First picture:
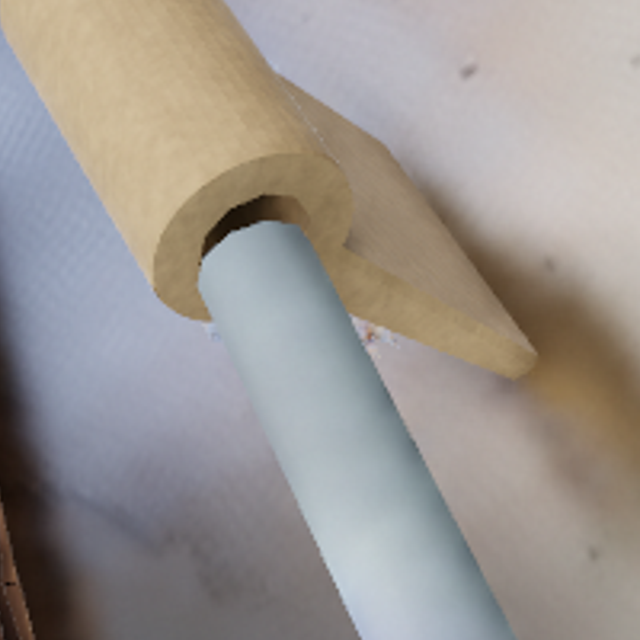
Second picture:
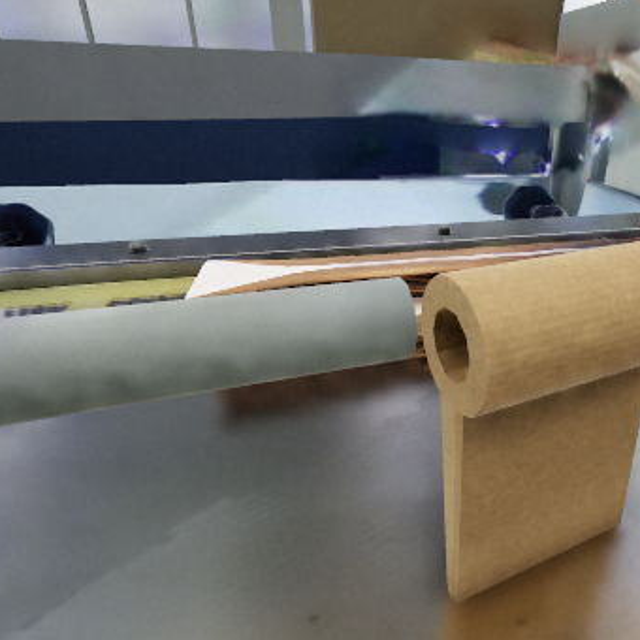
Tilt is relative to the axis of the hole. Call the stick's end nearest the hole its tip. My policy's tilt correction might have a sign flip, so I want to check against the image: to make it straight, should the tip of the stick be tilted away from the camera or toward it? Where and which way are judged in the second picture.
The tip should be tilted away from the camera.
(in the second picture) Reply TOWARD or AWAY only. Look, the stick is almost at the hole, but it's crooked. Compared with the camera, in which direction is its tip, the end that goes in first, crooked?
TOWARD
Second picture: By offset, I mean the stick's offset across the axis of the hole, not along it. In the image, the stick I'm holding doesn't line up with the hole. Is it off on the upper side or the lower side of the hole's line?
upper
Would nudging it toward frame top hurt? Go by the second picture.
Yes
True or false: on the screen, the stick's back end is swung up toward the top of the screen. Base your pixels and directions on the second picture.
True
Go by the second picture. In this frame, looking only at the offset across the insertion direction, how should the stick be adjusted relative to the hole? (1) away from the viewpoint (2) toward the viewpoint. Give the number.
1
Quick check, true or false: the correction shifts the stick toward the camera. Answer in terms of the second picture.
False
